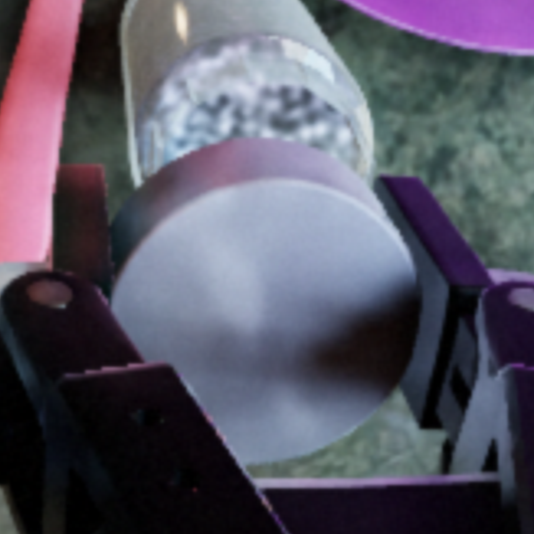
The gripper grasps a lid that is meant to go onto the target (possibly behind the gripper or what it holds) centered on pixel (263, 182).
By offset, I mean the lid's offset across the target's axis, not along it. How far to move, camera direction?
1.7 mm toward the camera.

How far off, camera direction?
1.7 mm too far from the camera.

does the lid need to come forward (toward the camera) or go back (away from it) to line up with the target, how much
forward, 1.7 mm

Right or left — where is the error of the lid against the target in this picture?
Left

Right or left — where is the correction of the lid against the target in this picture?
Right
